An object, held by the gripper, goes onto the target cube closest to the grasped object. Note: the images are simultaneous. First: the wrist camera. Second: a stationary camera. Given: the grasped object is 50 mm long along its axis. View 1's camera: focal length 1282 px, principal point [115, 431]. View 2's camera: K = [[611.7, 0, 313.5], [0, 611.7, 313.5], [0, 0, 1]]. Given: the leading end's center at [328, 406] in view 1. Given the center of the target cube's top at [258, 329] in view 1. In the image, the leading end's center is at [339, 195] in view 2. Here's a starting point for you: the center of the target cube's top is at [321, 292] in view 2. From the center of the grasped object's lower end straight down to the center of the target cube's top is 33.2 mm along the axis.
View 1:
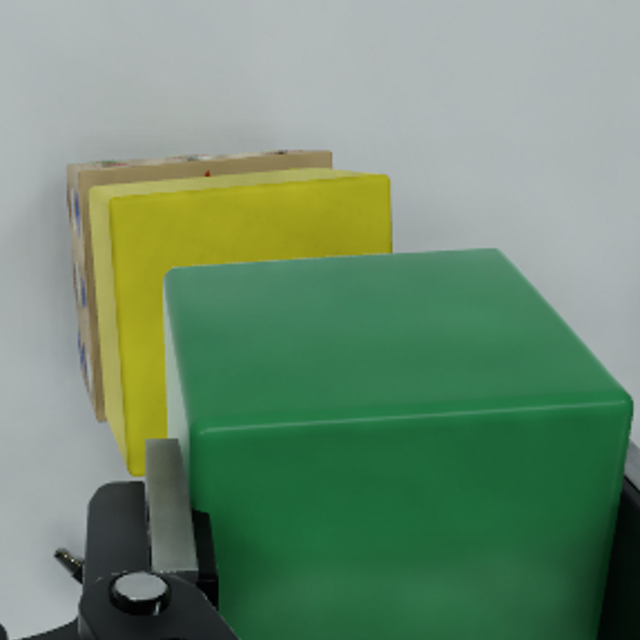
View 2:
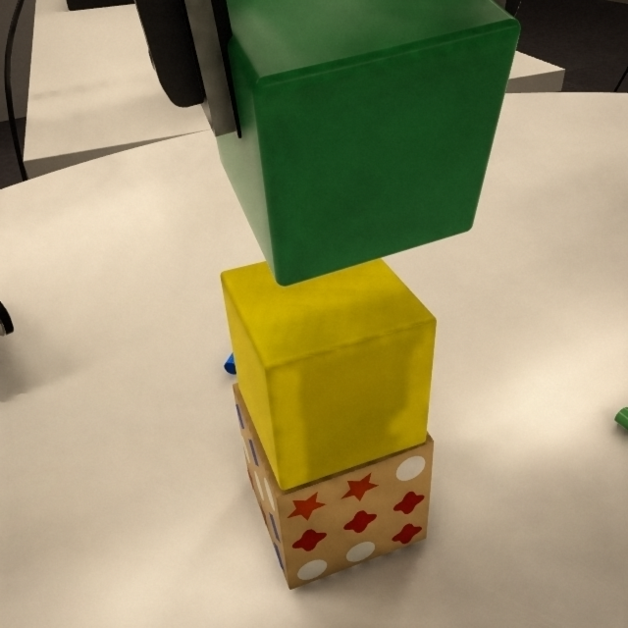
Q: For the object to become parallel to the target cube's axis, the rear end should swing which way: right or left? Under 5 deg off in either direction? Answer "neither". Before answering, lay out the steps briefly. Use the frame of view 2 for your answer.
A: Leading end at [339, 195]
30 mm back along its center line: [340, 87]
If it were straight, that would be at [336, 72]
The difference has a component of 2.7 px right
At about 4.61 px/mm, that's 2.7 / 4.61 = 0.6 mm
Its rear end leans asin(0.6 / 30) = 1° that way, so its leading end points left
Answer: neither
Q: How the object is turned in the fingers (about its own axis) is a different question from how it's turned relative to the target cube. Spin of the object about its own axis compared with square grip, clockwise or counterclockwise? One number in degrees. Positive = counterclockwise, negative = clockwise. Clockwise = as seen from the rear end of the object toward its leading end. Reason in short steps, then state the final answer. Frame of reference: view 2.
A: Across its leading end, its midline runs from [246, 221] to [426, 171]
Square in the fingers, that would run from [246, 219] to [427, 173]
So it's rolled about 2° counterclockwise
Answer: 2
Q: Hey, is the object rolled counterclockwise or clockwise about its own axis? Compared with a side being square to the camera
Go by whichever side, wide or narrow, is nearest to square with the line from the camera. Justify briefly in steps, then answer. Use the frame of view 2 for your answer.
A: Across its leading end, its midline runs from [246, 221] to [426, 171]
Square to the camera, that would run from [243, 195] to [437, 195]
So it's rolled about 23° counterclockwise
Answer: counterclockwise
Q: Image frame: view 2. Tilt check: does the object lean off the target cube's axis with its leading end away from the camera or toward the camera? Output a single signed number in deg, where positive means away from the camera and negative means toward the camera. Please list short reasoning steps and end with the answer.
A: If it were straight, the object would be seen about 64° from end-on
It's seen about 49° from end-on
Its rear end leans 64 - 49 = 15° toward the camera, so its leading end points away from the camera
Answer: 15
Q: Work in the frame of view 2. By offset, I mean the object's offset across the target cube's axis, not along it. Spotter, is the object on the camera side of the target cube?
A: Yes
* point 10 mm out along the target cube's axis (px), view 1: [270, 337]
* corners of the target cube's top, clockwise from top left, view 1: [106, 196], [393, 172], [400, 453], [128, 480]
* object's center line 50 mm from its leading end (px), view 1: [405, 597]
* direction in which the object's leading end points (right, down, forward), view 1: [-0.03, -0.46, 0.89]
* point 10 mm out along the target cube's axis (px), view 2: [319, 263]
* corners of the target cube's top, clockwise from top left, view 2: [217, 270], [363, 235], [439, 318], [265, 368]
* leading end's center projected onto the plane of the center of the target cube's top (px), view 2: [342, 302]
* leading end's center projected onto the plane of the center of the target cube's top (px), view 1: [280, 368]
